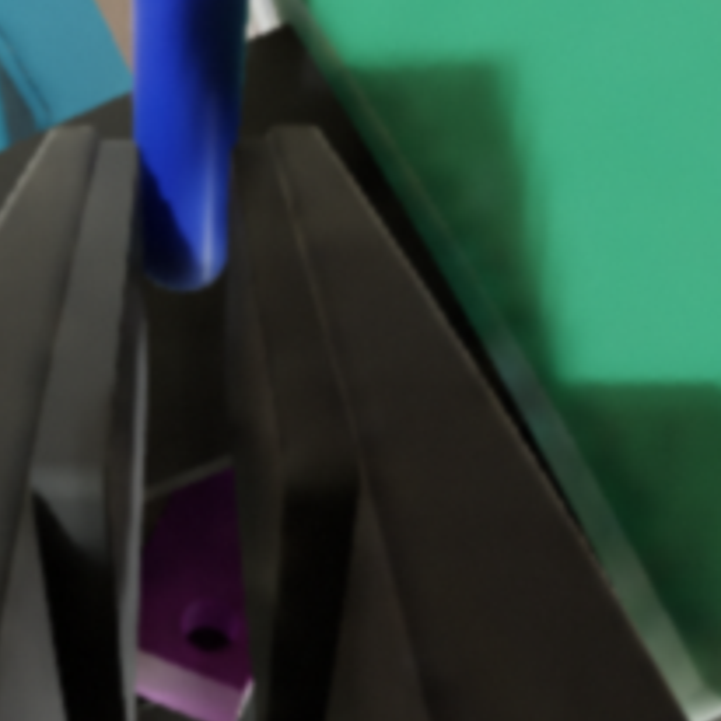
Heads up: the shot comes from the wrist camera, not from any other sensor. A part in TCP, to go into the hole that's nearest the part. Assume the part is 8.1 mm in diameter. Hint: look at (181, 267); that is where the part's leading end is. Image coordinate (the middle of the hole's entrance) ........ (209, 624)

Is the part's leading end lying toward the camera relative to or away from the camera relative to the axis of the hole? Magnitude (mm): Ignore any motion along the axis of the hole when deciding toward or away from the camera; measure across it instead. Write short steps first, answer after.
Leading end at (181, 267), hole at (209, 624)
Gap along the axis ≈ 102.8 mm
Pushed straight in, it lands at (169, 636)
Its miss has a component of 15.3 px toward the camera
Scale that way ≈ 5.03 px/mm
Offset = 15.3 / 5.03 = 3.0 mm
Answer: toward, 3.0 mm

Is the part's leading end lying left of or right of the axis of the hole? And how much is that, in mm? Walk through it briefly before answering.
Leading end at (181, 267), hole at (209, 624)
Gap along the axis ≈ 102.8 mm
Pushed straight in, it lands at (169, 636)
Its miss has a component of 39.1 px left
Scale that way ≈ 5.48 px/mm
Offset = 39.1 / 5.48 = 7.1 mm
Answer: left, 7.1 mm

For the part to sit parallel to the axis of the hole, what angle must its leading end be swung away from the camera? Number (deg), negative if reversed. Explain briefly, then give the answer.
If it were straight, the part would be seen about 41° from end-on
It's seen about 41° from end-on
Its back end leans 41 - 41 = 0°
Answer: 0

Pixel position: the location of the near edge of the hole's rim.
(207, 651)

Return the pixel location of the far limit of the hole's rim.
(212, 598)

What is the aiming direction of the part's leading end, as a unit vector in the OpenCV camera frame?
[-0.04, 0.70, 0.72]

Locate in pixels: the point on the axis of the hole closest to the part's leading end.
(262, 249)
